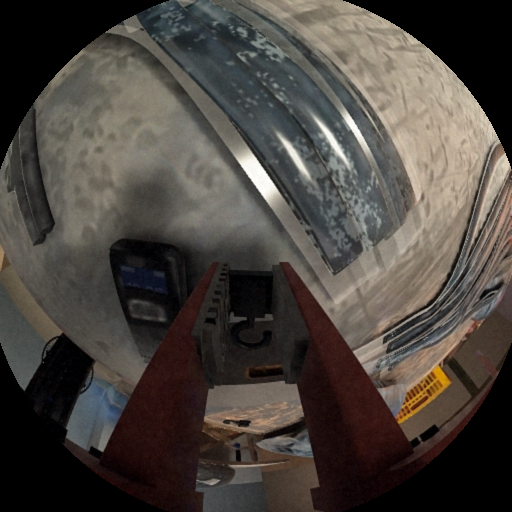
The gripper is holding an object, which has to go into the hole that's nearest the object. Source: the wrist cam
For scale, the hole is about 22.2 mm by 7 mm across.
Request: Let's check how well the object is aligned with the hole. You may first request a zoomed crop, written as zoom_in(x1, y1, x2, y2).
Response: zoom_in(170, 240, 320, 390)
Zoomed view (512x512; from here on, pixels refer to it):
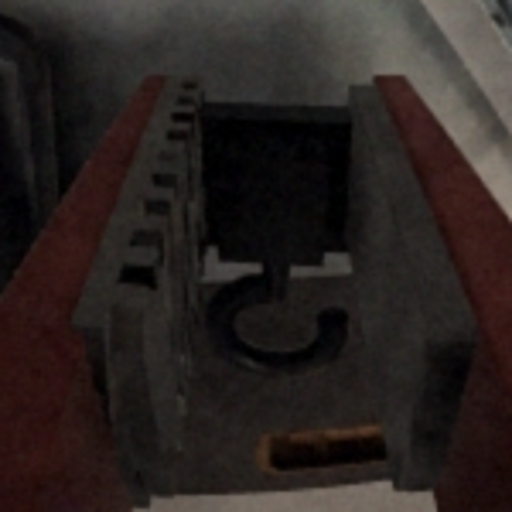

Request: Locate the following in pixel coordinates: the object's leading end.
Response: (276, 374)

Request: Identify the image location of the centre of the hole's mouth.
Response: (332, 448)

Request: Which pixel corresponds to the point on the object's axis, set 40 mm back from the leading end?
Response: (274, 141)

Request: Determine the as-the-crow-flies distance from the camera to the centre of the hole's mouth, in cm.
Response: 10.9 cm

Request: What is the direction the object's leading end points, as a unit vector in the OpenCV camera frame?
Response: [-0.01, 0.93, 0.37]

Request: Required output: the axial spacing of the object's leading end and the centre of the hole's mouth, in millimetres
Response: 16.5 mm

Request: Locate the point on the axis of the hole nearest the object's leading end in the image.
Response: (339, 391)

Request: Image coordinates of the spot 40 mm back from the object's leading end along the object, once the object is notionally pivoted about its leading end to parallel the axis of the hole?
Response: (275, 147)

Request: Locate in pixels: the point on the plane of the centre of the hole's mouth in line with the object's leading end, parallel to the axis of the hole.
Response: (276, 432)

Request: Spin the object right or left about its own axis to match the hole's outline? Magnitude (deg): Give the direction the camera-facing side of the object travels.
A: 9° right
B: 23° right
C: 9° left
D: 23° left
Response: A

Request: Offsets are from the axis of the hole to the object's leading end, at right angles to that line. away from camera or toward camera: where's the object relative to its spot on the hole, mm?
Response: away from camera, 2.7 mm

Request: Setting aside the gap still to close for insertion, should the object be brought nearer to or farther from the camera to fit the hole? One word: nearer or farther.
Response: nearer

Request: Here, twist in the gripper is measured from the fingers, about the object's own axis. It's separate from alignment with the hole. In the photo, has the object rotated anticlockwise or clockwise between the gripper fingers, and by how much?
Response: It has rotated 6° clockwise between the fingers.

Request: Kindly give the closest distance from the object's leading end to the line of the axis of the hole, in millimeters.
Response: 9.6 mm
